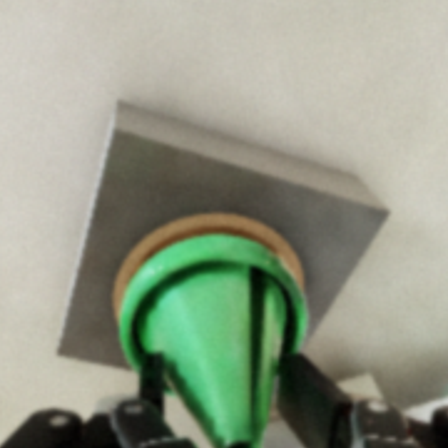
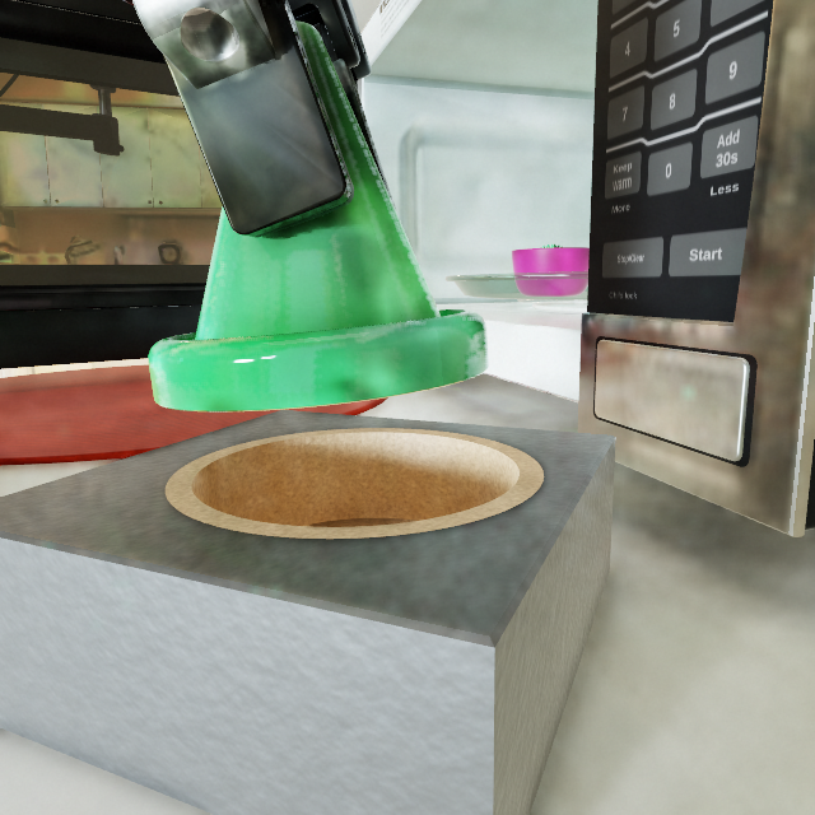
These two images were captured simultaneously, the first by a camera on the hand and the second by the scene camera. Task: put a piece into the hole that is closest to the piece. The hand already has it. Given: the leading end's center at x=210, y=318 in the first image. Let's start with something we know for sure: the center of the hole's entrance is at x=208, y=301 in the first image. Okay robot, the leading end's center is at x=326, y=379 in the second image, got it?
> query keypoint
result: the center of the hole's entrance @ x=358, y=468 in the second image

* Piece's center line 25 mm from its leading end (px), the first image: x=218, y=357
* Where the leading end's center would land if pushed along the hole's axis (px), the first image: x=204, y=289
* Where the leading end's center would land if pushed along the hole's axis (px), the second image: x=330, y=469
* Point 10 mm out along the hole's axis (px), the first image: x=210, y=315
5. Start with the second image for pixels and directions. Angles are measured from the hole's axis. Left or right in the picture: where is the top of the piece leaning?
Left
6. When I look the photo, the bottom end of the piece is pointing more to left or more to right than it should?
right
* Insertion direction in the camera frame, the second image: [0.02, 0.98, 0.19]
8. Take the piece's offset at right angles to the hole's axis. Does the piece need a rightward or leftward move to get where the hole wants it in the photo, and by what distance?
Rightward, 6.2 mm
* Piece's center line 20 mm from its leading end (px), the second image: x=316, y=285
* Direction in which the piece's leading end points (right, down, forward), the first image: [-0.02, -0.55, 0.84]
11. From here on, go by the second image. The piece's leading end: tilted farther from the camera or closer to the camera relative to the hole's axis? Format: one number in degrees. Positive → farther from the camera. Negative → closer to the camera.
-1.0
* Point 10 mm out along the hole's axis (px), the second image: x=356, y=424
